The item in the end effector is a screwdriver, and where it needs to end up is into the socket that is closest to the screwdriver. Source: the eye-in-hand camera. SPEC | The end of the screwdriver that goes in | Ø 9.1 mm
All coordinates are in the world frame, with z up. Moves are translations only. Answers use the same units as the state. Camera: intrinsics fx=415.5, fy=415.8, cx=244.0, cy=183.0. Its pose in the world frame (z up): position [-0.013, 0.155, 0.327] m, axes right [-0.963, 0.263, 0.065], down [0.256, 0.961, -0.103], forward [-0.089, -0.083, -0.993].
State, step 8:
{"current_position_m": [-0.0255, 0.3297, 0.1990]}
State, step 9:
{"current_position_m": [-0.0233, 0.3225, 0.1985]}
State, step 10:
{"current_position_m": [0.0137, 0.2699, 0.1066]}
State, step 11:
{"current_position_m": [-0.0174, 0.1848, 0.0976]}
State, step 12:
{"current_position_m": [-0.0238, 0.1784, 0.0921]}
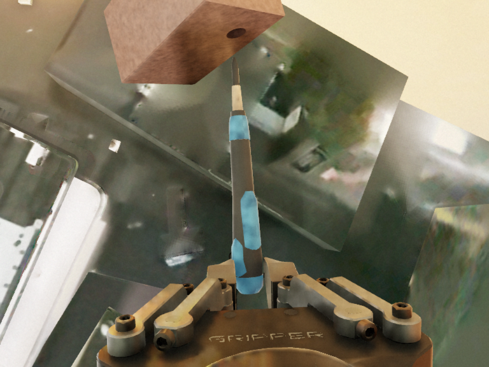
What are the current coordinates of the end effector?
[-0.0238, 0.1784, 0.0921]
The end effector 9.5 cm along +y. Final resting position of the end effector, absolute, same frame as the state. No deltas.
[-0.0238, 0.2734, 0.0921]
